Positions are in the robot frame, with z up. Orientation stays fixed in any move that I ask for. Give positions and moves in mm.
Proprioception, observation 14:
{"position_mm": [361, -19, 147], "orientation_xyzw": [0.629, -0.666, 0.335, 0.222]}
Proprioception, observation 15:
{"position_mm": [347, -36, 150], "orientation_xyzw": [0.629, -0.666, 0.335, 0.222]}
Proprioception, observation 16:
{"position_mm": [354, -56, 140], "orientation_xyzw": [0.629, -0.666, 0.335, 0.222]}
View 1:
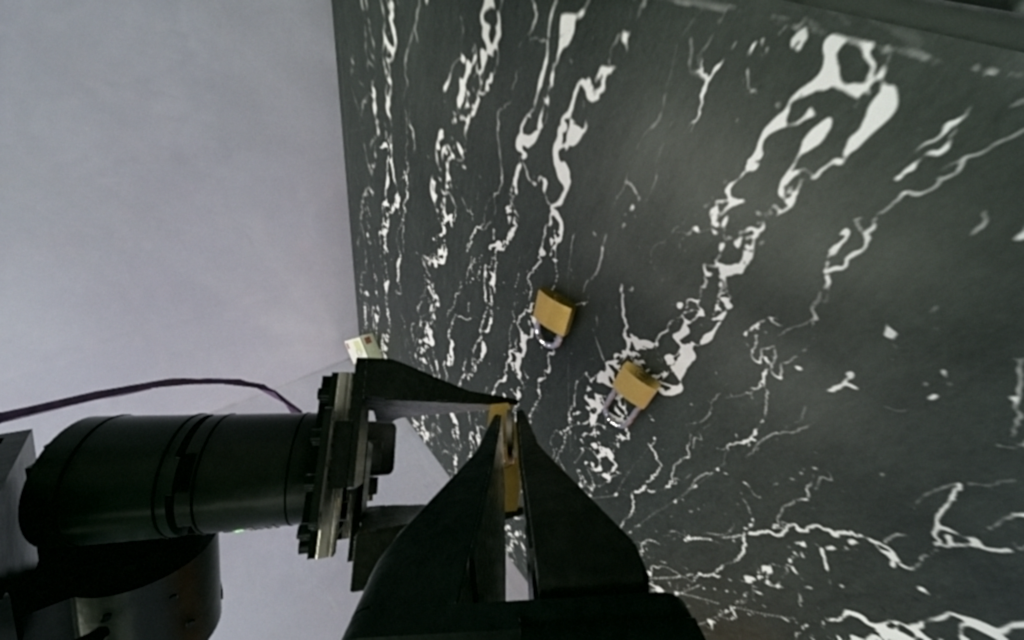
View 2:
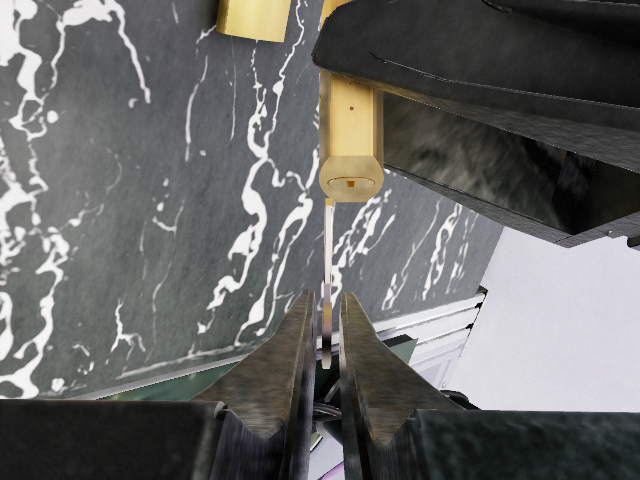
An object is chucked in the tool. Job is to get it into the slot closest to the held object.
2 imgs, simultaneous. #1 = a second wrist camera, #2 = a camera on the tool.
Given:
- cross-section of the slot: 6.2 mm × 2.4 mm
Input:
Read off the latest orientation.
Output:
[0.629, -0.666, 0.335, 0.222]
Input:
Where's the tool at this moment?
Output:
[354, -56, 140]
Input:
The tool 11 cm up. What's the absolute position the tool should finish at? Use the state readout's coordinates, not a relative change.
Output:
[354, -56, 250]
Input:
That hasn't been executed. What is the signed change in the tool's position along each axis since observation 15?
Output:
[7, -20, -10]
